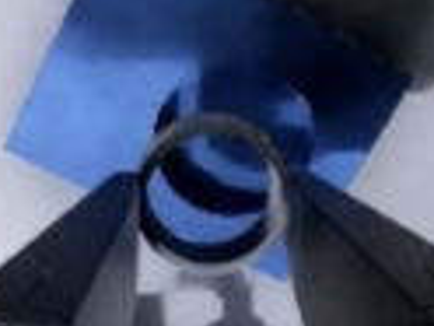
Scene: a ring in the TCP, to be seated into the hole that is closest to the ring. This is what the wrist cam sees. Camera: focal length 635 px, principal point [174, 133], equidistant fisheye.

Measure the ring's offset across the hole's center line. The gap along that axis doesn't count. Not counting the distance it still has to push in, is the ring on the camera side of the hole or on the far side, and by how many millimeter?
On the far side, 4 mm.
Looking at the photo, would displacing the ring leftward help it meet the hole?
No
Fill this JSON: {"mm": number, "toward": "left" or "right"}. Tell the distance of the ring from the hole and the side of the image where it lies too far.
{"mm": 6, "toward": "left"}
